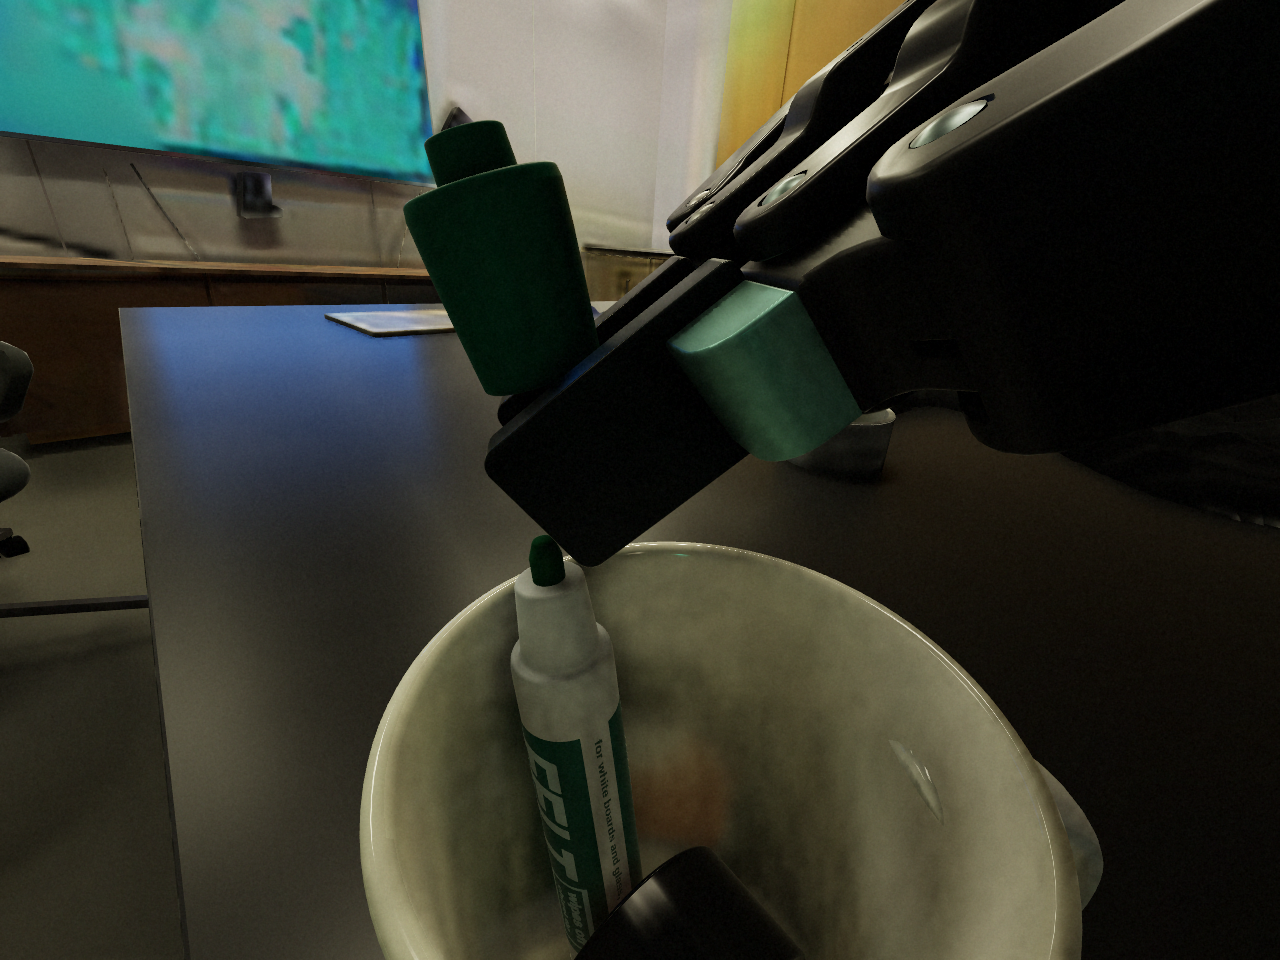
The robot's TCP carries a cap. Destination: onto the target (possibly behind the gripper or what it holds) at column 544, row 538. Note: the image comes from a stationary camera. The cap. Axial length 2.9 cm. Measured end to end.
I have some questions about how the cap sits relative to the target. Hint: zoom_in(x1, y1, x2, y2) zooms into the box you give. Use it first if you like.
zoom_in(290, 20, 840, 570)
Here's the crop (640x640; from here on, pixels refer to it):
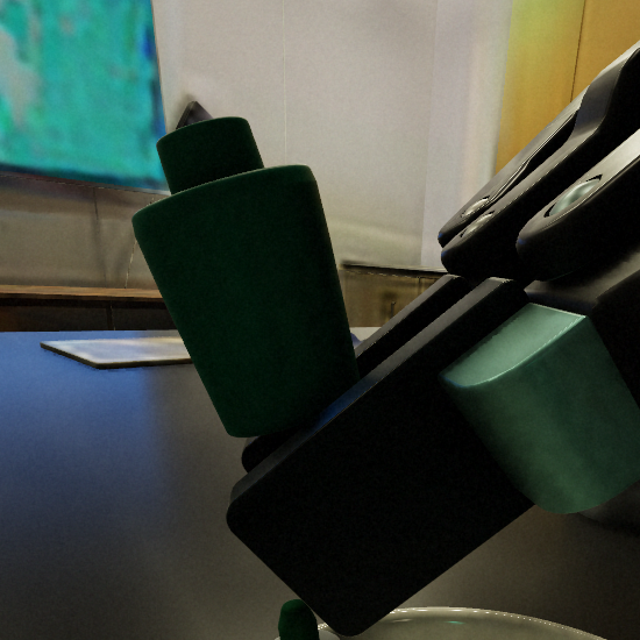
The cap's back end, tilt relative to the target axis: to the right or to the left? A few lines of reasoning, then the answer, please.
Bottom at [296, 410]
20 mm back along its center line: [229, 228]
If it were straight, that would be at [295, 220]
The difference has a component of 66.4 px to the left
At about 9.87 px/mm, that's 66.4 / 9.87 = 6.7 mm
Its back end leans asin(6.7 / 20) = 20° that way, so its bottom points to the right
So: Left
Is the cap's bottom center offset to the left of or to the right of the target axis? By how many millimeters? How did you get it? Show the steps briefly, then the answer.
Bottom at [296, 410], target at [295, 603]
Gap along the axis ≈ 25.2 mm
Pushed straight on, it lands at [297, 596]
Its miss has a component of 1.9 px to the right
Scale that way ≈ 7.62 px/mm
Offset = 1.9 / 7.62 = 0.2 mm
So: Right, 0.2 mm
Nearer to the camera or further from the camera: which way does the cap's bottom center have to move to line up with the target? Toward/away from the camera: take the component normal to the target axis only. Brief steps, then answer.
Bottom at [296, 410], target at [295, 603]
Gap along the axis ≈ 25.2 mm
Pushed straight on, it lands at [297, 596]
Its miss has a component of 6.8 px further from the camera
Scale that way ≈ 3.78 px/mm
Offset = 6.8 / 3.78 = 1.8 mm
So: Nearer
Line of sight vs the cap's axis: 78 degrees
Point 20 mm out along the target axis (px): [294, 457]
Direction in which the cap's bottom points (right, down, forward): [0.27, 0.86, 0.44]
